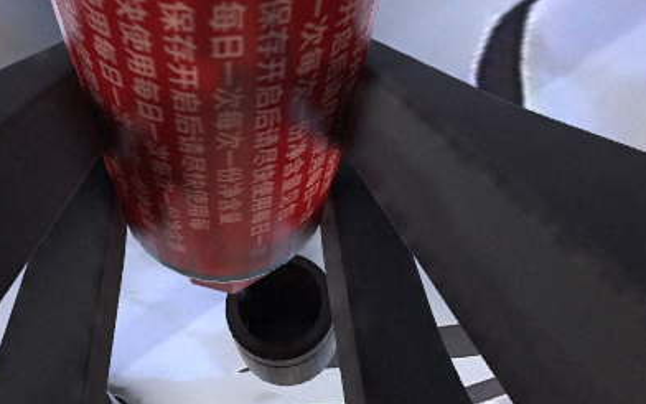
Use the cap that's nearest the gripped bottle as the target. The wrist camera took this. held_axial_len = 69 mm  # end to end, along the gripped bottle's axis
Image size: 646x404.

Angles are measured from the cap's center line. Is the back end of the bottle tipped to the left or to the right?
right

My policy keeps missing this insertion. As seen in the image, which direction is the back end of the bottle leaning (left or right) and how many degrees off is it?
Right, 7 degrees

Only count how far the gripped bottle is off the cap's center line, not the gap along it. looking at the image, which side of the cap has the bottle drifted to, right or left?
left

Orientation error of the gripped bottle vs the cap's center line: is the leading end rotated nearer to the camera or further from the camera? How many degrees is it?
7° further

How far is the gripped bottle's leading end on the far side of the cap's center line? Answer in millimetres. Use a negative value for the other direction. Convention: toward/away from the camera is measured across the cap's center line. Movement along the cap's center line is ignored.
-1

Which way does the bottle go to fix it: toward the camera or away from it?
Away from the camera, 1 mm.

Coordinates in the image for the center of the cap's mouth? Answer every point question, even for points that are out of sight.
(279, 300)

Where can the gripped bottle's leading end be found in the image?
(226, 241)

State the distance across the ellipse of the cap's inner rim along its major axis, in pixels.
86

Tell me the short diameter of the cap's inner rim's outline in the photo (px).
81

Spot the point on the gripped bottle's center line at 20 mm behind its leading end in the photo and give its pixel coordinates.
(225, 172)

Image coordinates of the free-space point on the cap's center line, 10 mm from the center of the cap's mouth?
(273, 275)

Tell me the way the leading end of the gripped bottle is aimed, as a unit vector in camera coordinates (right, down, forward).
[-0.05, 0.60, 0.80]

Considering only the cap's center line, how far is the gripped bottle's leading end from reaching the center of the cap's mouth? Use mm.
26 mm

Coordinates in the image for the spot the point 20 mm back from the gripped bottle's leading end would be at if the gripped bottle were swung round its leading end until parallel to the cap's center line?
(199, 159)

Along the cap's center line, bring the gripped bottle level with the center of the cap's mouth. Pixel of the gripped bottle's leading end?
(251, 314)
